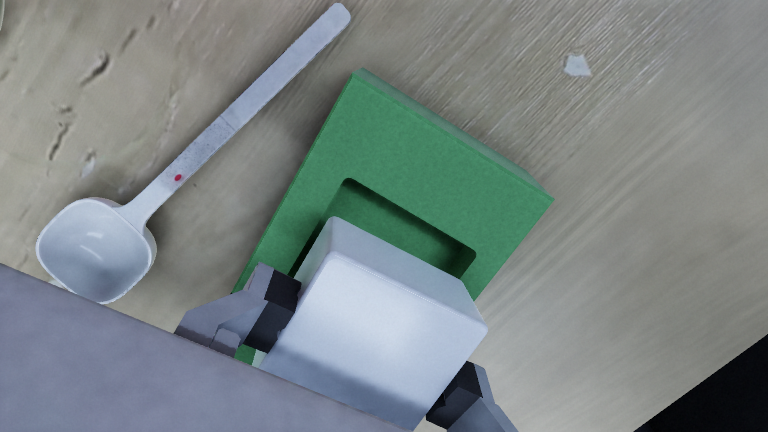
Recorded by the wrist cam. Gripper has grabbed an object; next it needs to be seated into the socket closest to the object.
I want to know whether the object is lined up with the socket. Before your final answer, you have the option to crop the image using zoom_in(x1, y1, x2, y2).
zoom_in(120, 42, 510, 432)
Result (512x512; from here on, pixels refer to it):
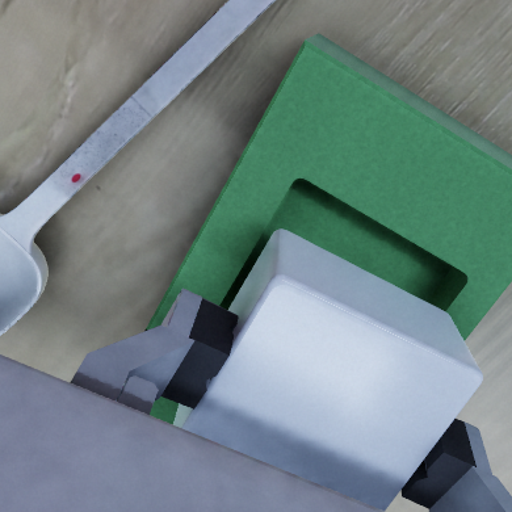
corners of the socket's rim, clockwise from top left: (297, 174), (471, 277), (365, 416), (204, 330)
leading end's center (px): (317, 352)
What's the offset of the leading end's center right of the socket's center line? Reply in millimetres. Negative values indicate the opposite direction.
-2.7
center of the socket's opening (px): (334, 304)
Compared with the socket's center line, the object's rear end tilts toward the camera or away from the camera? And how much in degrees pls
toward, 1°
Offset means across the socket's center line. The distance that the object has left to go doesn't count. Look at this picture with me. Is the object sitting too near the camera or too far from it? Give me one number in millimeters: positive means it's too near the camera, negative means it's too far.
-8.8 mm
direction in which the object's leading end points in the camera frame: [-0.10, -0.35, 0.93]
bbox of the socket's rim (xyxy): [204, 174, 471, 416]
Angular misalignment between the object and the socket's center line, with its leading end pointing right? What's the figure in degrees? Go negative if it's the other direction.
-8
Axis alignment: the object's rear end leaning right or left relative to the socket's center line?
right
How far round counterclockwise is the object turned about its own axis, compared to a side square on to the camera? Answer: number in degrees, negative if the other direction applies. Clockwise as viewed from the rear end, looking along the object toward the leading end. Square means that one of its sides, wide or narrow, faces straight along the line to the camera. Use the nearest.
-35
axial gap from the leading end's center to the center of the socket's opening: 12.4 mm
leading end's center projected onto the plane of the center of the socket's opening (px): (321, 329)
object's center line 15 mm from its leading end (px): (320, 384)
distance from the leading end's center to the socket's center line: 9.2 mm
